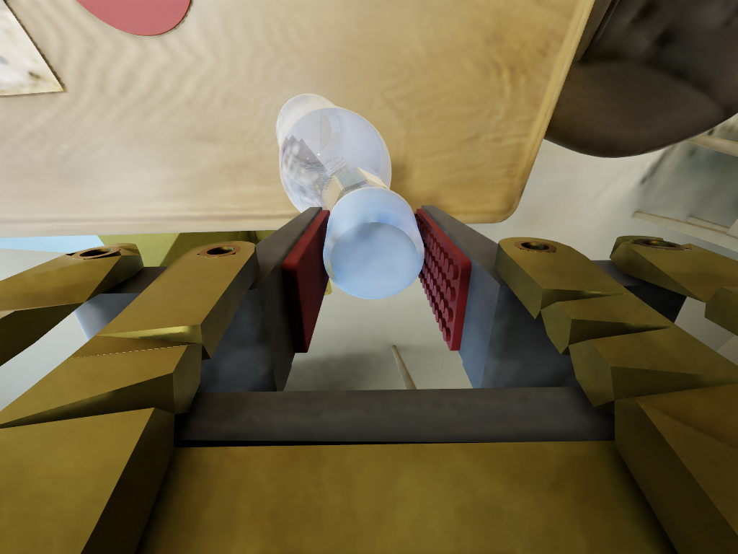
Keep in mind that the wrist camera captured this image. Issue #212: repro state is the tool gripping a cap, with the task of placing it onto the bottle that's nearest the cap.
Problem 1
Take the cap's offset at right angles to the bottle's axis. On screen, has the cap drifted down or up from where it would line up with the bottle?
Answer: Down
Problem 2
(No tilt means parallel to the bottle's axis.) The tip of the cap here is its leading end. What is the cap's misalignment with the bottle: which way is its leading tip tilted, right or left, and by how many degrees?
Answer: Right, 13.3 degrees
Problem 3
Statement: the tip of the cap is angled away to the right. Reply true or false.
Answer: true
